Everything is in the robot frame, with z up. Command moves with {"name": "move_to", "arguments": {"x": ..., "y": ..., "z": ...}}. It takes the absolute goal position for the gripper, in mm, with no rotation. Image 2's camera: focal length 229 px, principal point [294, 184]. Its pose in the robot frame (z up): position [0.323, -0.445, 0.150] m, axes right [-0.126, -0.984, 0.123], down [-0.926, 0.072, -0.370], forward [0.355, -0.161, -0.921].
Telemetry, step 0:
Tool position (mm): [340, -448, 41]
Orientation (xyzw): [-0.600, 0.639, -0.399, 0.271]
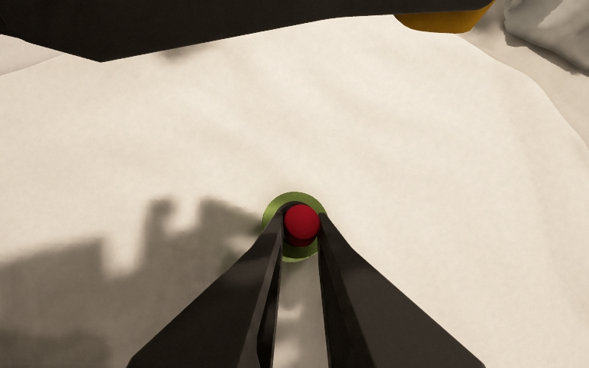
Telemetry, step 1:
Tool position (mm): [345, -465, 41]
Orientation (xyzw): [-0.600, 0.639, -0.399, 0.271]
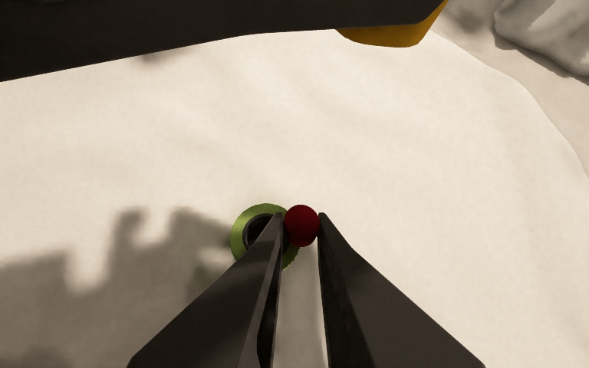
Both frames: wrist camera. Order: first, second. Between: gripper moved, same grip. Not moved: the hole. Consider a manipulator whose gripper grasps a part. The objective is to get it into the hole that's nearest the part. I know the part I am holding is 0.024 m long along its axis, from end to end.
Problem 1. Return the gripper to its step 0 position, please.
{"name": "move_to", "arguments": {"x": 340, "y": -448, "z": 41}}
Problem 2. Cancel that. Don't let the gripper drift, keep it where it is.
{"name": "move_to", "arguments": {"x": 345, "y": -465, "z": 41}}
